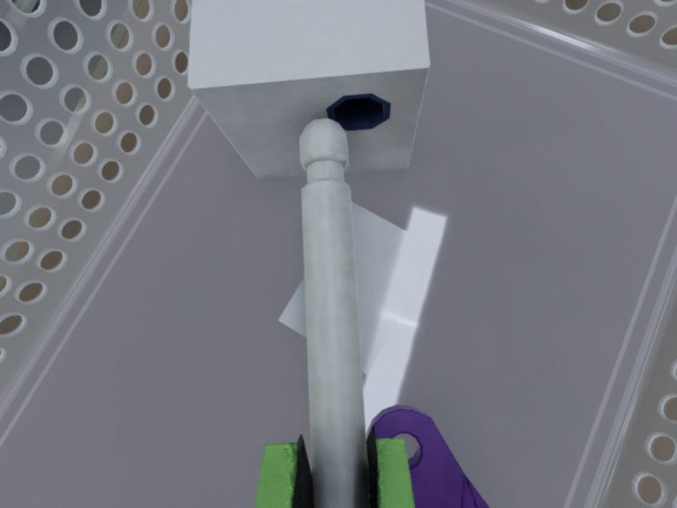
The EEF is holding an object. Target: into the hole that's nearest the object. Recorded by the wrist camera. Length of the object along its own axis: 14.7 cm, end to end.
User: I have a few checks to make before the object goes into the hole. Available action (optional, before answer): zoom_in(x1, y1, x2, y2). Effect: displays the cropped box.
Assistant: zoom_in(230, 40, 450, 260)
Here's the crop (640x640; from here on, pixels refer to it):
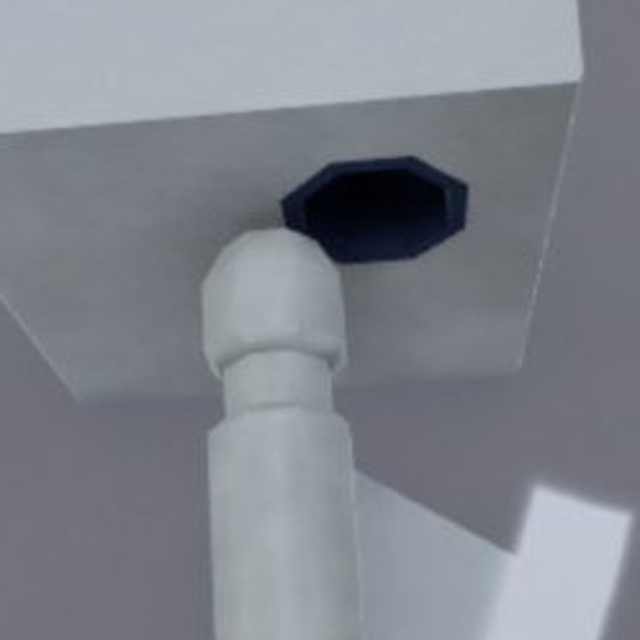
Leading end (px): (271, 251)
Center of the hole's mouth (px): (375, 214)
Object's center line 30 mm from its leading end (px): (288, 575)
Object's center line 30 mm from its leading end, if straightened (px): (280, 574)
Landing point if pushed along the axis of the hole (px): (270, 200)
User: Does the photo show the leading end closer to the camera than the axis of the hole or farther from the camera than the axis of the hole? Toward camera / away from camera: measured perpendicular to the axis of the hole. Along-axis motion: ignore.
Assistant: Closer
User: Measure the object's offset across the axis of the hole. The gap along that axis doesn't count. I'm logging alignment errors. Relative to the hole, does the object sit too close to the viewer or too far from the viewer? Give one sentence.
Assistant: It sits too close to the viewer.
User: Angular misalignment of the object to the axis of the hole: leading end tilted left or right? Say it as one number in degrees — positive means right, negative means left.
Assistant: -1.1
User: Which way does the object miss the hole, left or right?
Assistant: left
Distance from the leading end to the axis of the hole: 10.1 mm
